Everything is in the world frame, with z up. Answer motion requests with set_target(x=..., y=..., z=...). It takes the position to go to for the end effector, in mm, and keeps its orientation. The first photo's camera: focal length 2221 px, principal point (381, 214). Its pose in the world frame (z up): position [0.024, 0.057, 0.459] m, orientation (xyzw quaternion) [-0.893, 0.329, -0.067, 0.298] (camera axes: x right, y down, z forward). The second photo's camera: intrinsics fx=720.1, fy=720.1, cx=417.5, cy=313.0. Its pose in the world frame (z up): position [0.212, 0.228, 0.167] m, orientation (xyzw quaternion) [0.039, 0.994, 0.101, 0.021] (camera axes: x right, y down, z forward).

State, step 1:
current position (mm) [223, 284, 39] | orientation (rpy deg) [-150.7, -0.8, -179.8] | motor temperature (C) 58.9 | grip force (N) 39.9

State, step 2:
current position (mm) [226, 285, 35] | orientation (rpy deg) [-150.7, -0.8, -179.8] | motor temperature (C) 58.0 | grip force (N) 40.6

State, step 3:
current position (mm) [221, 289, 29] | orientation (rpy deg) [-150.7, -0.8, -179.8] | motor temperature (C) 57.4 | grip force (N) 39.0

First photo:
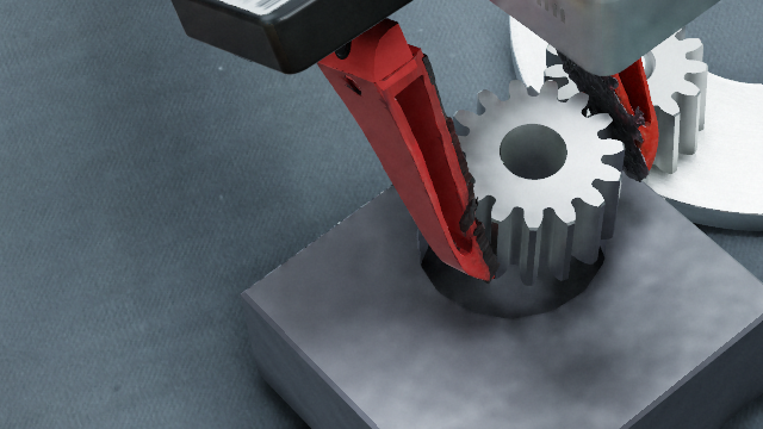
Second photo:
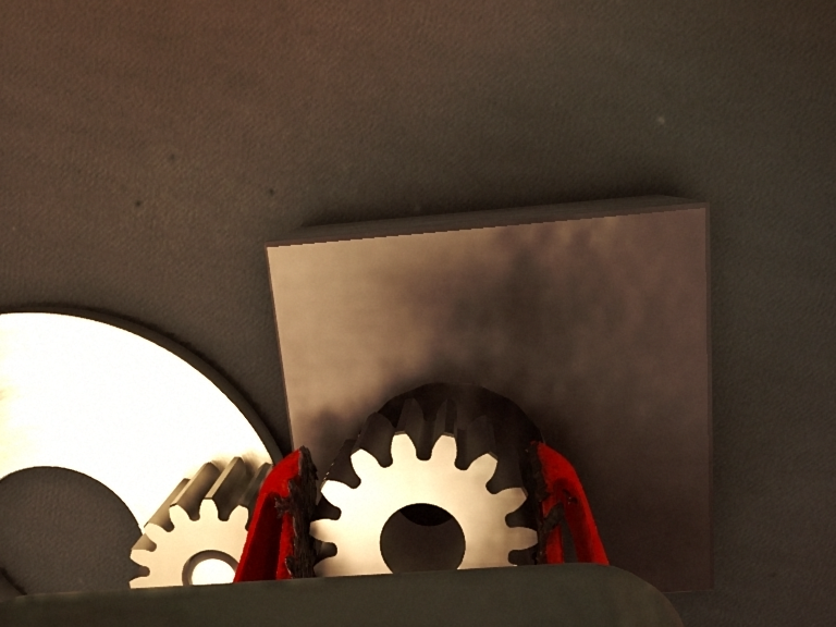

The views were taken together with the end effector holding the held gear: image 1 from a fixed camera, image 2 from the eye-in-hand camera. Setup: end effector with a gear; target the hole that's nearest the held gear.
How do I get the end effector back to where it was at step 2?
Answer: set_target(x=226, y=285, z=35)

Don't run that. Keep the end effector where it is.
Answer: set_target(x=221, y=289, z=29)

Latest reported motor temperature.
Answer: 57.4 C
